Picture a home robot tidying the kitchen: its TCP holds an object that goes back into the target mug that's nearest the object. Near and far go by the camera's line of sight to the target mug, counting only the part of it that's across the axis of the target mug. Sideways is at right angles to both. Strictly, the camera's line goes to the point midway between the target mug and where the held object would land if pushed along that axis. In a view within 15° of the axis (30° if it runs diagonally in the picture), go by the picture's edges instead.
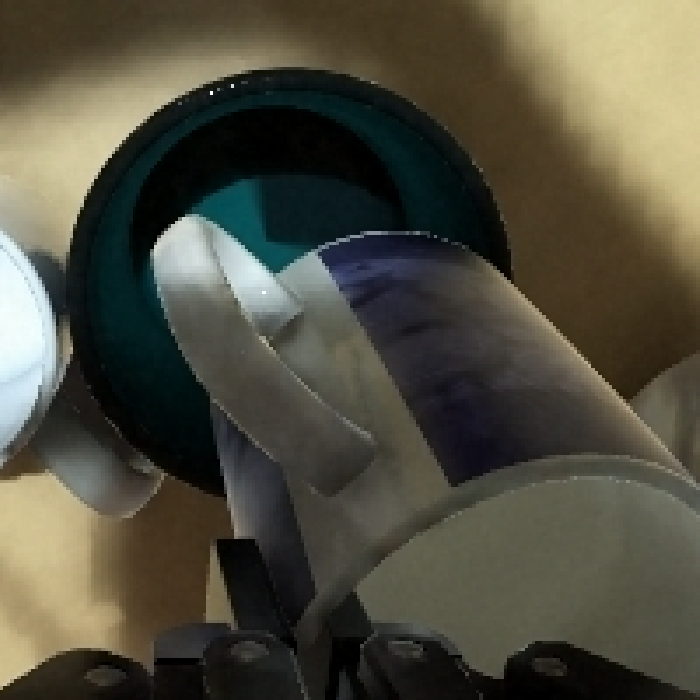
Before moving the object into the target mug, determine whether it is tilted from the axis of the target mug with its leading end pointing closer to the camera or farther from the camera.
closer

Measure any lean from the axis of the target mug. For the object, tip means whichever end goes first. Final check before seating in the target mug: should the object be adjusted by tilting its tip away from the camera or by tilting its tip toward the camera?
It should be adjusted by tilting its tip 12° away from the camera.

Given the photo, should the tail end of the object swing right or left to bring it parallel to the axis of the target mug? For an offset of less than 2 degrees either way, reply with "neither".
neither

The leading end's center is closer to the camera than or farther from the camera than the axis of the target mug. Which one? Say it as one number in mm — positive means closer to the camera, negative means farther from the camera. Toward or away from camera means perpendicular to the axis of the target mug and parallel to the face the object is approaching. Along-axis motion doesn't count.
-24.3

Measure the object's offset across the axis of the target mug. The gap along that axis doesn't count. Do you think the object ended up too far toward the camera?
No

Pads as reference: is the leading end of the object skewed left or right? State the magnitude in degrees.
1 degree left
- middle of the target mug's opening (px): [294, 300]
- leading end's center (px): [378, 392]
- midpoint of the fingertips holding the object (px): [265, 591]
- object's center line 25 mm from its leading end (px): [409, 449]
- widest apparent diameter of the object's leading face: 335 px
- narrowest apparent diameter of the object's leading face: 288 px
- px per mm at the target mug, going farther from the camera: 4.4

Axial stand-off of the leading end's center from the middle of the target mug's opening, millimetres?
Hard to tell from nearly end-on: roughly 1 to 26 mm. A side view would help.
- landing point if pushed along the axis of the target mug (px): [371, 379]
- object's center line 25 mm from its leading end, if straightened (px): [397, 429]
